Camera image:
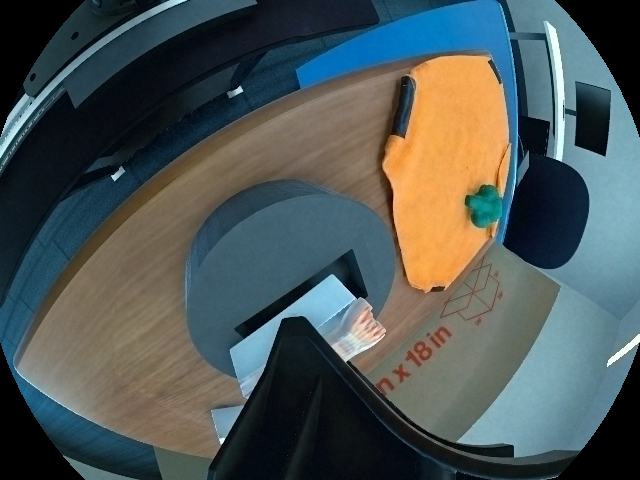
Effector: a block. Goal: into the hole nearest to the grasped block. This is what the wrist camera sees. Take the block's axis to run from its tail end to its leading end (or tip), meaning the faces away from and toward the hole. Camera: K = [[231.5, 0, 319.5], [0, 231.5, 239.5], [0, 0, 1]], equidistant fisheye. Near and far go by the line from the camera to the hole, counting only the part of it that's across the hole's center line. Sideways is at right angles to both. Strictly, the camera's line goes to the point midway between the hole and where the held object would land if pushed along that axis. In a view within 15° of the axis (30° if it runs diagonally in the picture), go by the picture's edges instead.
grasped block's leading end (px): (295, 328)
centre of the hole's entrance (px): (309, 312)
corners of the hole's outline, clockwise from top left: (233, 328), (352, 248), (368, 295), (273, 362)
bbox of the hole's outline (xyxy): [233, 248, 368, 362]
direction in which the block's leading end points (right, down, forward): [-0.46, -0.41, 0.79]
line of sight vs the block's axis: 51.9°
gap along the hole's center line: 1.8 mm
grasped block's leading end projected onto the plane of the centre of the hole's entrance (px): (294, 326)

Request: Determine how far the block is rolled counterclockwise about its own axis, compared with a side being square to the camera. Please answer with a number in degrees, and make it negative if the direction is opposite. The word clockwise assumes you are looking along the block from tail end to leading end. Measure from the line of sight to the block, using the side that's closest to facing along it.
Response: 12.2

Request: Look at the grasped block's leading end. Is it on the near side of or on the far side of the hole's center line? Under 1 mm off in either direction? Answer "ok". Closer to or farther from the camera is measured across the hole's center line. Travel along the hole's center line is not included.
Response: far side

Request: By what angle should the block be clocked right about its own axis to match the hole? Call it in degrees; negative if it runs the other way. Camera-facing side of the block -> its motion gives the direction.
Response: 5.5

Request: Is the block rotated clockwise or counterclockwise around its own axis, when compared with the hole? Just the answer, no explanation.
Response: counterclockwise
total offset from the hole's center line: 12.0 mm
